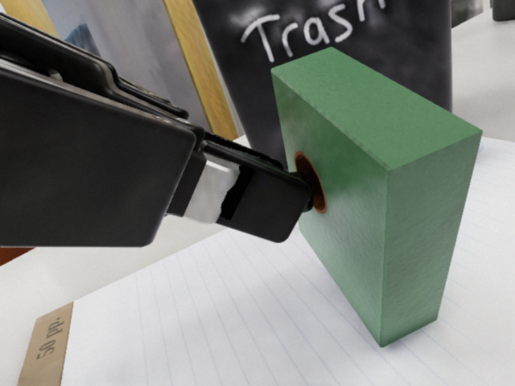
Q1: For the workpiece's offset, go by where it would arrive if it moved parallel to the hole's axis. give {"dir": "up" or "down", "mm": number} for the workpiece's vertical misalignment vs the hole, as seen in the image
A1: {"dir": "down", "mm": 2}
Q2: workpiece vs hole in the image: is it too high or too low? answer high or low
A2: low
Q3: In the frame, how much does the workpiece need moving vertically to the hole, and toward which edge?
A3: 2 mm, toward the top edge
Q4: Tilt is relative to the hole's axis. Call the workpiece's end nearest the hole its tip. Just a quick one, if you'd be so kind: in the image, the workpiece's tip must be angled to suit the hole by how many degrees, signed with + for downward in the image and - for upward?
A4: -9°
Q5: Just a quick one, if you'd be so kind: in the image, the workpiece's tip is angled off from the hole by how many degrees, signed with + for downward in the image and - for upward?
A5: +9°
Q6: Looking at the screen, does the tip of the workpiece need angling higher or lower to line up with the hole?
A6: Higher
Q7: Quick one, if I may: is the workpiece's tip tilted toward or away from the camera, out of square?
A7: Away
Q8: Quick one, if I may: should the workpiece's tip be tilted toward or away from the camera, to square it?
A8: Toward
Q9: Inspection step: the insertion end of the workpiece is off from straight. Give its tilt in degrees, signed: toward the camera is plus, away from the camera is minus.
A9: -5°
